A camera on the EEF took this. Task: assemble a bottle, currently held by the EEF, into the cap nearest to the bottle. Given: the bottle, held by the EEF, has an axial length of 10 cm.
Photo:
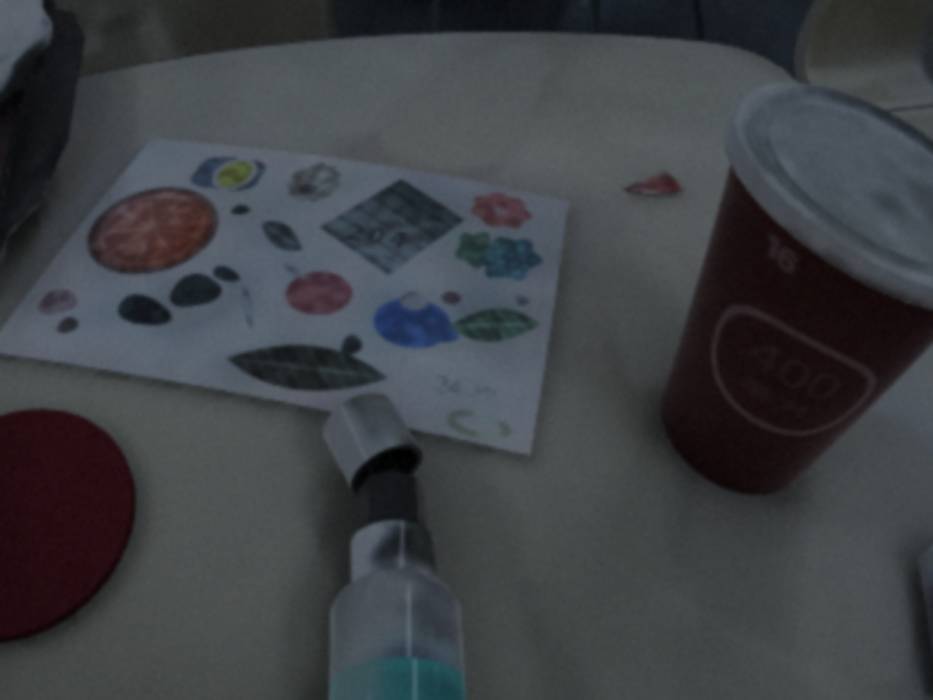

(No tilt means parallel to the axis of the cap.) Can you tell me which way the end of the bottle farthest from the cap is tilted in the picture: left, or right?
Left

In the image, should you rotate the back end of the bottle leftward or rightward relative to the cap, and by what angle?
Rightward, 22°

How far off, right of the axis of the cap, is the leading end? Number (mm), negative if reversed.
-2

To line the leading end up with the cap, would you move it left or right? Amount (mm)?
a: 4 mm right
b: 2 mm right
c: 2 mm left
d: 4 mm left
b

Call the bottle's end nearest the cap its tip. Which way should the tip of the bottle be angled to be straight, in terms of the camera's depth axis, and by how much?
Toward the camera, 13°

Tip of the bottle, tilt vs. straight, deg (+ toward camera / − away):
-13°
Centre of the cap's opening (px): (387, 470)
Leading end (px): (391, 489)
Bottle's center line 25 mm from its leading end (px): (393, 559)
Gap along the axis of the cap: 7 mm
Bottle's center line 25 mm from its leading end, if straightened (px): (428, 555)
